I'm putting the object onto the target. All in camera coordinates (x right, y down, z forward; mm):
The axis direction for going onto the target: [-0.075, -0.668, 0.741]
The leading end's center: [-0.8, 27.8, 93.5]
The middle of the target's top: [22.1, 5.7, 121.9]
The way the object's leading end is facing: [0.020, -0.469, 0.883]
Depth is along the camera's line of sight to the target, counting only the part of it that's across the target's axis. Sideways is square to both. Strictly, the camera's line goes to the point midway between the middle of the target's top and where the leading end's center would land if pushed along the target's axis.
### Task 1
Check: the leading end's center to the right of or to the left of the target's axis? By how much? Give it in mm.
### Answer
left, 24.7 mm
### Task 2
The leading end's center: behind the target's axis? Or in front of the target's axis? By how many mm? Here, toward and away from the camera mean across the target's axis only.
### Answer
in front, 7.3 mm
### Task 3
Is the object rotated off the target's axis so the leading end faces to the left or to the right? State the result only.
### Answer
right
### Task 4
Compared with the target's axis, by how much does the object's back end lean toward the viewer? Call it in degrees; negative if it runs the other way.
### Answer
14.9
